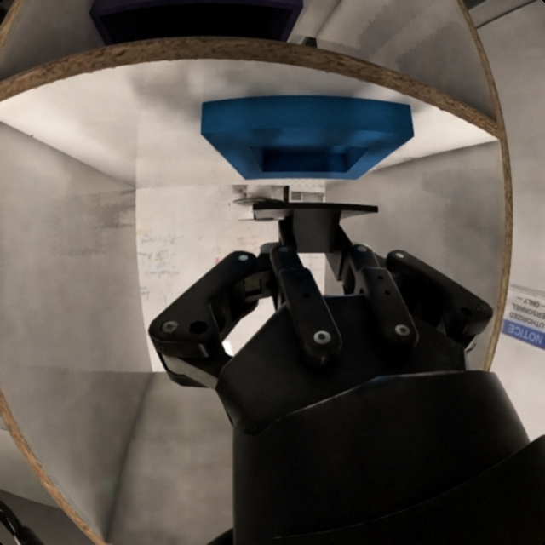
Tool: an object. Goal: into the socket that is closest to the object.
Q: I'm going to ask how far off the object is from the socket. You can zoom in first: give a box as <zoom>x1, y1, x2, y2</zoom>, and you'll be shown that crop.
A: <zoom>170, 100, 440, 370</zoom>
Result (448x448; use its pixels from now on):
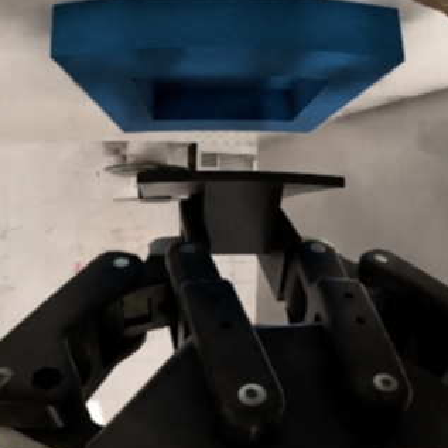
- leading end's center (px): (227, 179)
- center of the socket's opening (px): (227, 101)
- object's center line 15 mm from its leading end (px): (227, 219)
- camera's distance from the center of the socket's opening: 18.3 cm
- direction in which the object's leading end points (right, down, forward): [-0.01, -0.99, -0.14]
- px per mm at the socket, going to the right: 2.5
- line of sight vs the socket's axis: 75°
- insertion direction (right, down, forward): [-0.01, -0.99, -0.16]
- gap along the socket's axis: 33 mm
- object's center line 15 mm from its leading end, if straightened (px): (227, 219)
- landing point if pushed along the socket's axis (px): (225, 95)
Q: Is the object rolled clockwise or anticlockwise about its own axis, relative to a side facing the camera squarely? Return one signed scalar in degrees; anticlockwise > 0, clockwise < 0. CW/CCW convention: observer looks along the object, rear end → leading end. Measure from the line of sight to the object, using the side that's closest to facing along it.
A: -10
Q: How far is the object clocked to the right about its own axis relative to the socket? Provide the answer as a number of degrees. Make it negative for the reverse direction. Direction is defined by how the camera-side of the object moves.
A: 6
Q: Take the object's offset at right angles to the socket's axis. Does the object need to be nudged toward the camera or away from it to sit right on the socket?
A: Away from it
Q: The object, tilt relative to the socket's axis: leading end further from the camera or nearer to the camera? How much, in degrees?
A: 1° further
